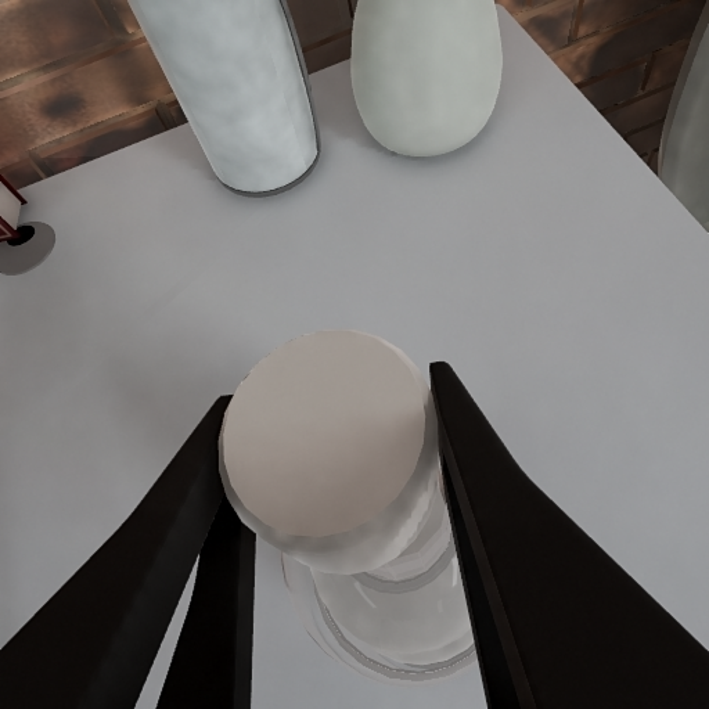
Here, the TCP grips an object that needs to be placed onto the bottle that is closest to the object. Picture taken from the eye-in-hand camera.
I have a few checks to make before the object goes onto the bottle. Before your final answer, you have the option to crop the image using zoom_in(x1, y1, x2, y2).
zoom_in(210, 370, 490, 650)
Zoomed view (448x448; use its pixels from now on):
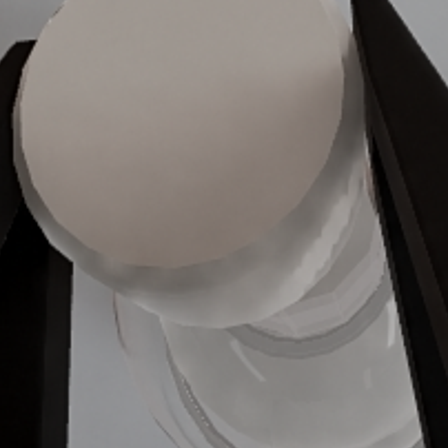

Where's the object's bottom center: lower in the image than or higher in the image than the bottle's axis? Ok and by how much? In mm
1 mm lower

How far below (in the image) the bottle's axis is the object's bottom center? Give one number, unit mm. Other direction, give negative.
1

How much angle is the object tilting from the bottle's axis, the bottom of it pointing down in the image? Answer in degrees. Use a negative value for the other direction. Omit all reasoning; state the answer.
-1

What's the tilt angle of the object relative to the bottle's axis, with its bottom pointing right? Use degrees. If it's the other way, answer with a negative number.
-1

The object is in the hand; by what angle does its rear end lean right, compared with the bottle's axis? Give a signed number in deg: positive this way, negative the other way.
1

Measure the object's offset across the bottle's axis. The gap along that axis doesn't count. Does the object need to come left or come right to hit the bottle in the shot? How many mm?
Right, 5 mm

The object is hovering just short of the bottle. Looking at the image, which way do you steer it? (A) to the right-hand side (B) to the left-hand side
A

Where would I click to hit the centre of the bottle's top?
(279, 201)

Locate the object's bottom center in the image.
(221, 168)

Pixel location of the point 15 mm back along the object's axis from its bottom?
(202, 134)

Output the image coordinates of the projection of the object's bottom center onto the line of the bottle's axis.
(259, 159)

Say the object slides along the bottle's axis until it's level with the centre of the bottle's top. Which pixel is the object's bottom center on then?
(246, 208)
